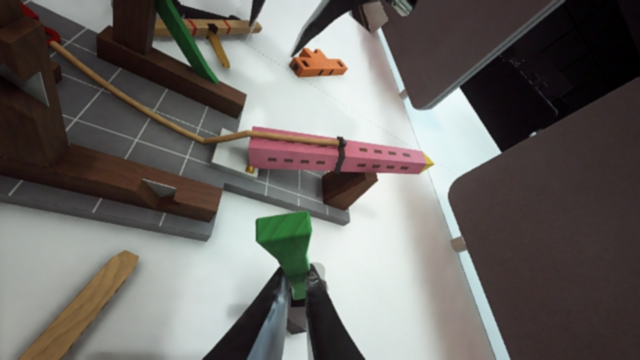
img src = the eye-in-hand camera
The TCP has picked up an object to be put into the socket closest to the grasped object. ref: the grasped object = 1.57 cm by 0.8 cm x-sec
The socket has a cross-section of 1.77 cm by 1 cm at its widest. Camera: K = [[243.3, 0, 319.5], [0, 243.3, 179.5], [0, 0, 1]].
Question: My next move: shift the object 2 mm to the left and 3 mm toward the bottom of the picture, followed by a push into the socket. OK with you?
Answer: Not yet. Roll the object 7.4° clockwise, as seen from its rear end. Then make that move, and push it straight in.
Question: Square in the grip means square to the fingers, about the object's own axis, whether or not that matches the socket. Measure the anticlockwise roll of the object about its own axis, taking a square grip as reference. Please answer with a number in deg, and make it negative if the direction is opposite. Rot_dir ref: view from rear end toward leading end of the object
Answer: 7.4
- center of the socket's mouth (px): [303, 297]
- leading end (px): [306, 290]
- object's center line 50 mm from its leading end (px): [296, 263]
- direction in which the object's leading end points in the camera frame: [0.03, 0.58, 0.81]
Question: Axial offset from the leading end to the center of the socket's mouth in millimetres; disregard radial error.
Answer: Hard to tell from nearly end-on: roughly 0 to 15 mm. A side view would help.
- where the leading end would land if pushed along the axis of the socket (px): [306, 292]
